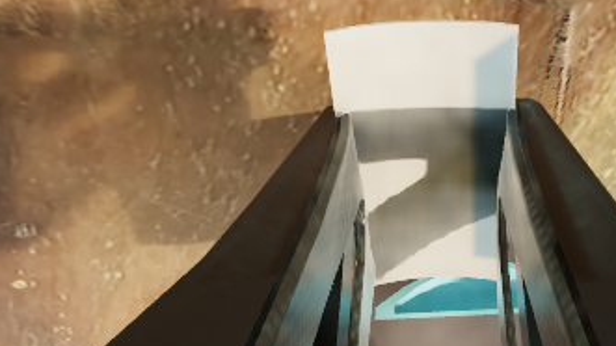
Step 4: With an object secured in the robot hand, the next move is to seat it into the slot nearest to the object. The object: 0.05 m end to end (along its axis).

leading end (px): (433, 280)
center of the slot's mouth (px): (483, 286)
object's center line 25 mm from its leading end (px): (428, 169)
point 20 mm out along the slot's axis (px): (486, 210)
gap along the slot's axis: 0.0032 m
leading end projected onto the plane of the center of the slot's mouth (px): (433, 291)
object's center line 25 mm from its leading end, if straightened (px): (430, 178)
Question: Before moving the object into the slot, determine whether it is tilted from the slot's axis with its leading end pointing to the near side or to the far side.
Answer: near side
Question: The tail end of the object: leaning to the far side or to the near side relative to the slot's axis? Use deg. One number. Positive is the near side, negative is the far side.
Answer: -3
